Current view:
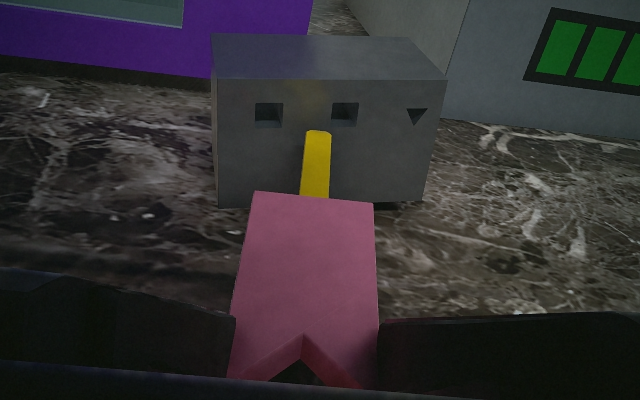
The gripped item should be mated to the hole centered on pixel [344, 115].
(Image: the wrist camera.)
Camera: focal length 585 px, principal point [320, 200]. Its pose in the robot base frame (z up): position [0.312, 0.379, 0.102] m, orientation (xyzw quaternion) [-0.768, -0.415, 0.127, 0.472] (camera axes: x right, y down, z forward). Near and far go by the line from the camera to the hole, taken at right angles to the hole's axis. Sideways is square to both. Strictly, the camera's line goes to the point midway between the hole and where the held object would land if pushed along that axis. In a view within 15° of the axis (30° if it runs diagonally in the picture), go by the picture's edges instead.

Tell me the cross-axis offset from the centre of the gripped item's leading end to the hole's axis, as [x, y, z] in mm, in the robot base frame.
[3.8, 7.2, 4.9]
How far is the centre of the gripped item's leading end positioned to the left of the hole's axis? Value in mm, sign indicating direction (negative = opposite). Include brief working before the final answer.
Leading end at [317, 137], hole at [344, 115]
Gap along the axis ≈ 5.9 mm
Pushed straight in, it lands at [313, 127]
Its miss has a component of 33.1 px to the left
Scale that way ≈ 3.5 px/mm
Offset = 33.1 / 3.5 = 9.5 mm
=> 9.5
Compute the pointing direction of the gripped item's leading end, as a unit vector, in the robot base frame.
[-0.75, 0.64, 0.12]
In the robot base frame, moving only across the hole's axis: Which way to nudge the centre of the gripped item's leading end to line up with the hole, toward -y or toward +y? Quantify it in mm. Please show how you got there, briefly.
Move to the right ≈ 9.5 mm, along [0.38, 0.73, 0.57]
Move further from the camera ≈ 0.6 mm, along [0.27, 0.50, -0.82]
y: 9.5 × 0.73 + 0.6 × 0.5 = 7.2 mm
=> 7.2 mm +y
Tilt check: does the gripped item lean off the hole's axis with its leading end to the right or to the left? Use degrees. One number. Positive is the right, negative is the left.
14
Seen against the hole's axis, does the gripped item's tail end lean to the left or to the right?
Left
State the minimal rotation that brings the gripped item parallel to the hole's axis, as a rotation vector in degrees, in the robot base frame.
[-3, -6, 13]
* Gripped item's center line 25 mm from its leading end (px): [313, 193]
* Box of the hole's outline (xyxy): [329, 102, 359, 127]
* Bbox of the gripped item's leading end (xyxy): [306, 127, 329, 147]
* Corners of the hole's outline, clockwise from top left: [332, 102], [359, 102], [356, 127], [329, 127]
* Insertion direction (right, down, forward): [-0.20, -0.56, 0.81]
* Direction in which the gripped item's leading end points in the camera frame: [0.04, -0.63, 0.78]
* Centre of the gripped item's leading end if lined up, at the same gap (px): [349, 124]
